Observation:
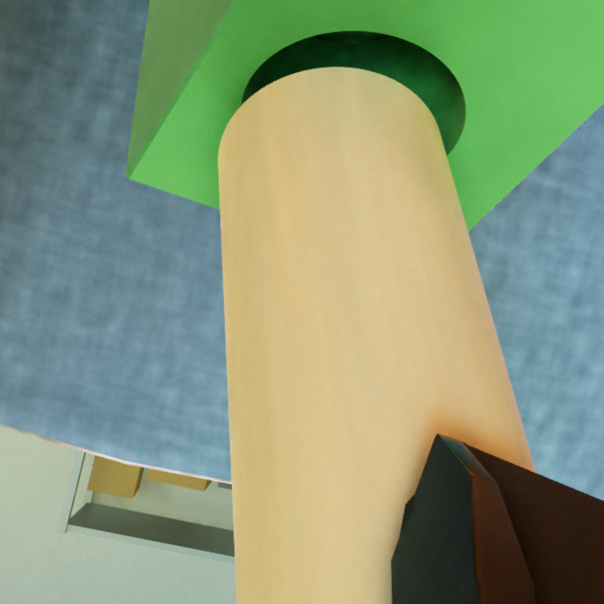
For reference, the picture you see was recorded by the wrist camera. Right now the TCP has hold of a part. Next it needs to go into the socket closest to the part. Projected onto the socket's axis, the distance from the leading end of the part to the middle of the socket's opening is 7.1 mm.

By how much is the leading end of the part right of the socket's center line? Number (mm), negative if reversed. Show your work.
Leading end at (332, 161), socket at (354, 118)
Gap along the axis ≈ 7.1 mm
Pushed straight in, it lands at (331, 122)
Its miss has a component of 23.2 px left
Scale that way ≈ 7.41 px/mm
Offset = 23.2 / 7.41 = 3.1 mm
Final answer: -3.1
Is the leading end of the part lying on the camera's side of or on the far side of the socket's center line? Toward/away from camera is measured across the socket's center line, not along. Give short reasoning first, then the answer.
Leading end at (332, 161), socket at (354, 118)
Gap along the axis ≈ 7.1 mm
Pushed straight in, it lands at (331, 122)
Its miss has a component of 3.5 px away from the camera
Scale that way ≈ 5.25 px/mm
Offset = 3.5 / 5.25 = 0.7 mm
Final answer: Far side
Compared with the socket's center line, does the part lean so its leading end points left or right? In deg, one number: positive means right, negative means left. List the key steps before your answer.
Leading end at (332, 161)
50 mm back along its center line: (384, 480)
If it were straight, that would be at (337, 519)
The difference has a component of 47.0 px right
At about 9.91 px/mm, that's 47.0 / 9.91 = 4.7 mm
Its rear end leans asin(4.7 / 50) = 5° that way, so its leading end points left
Final answer: -5
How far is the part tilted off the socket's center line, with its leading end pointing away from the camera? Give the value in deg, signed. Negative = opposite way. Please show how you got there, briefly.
Leading end at (332, 161)
50 mm back along its center line: (384, 480)
If it were straight, that would be at (337, 519)
The difference has a component of 29.2 px towards the camera
At about 4.02 px/mm, that's 29.2 / 4.02 = 7.3 mm
Its rear end leans asin(7.3 / 50) = 8° that way, so its leading end points away from the camera
Final answer: 8
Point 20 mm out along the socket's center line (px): (358, 234)
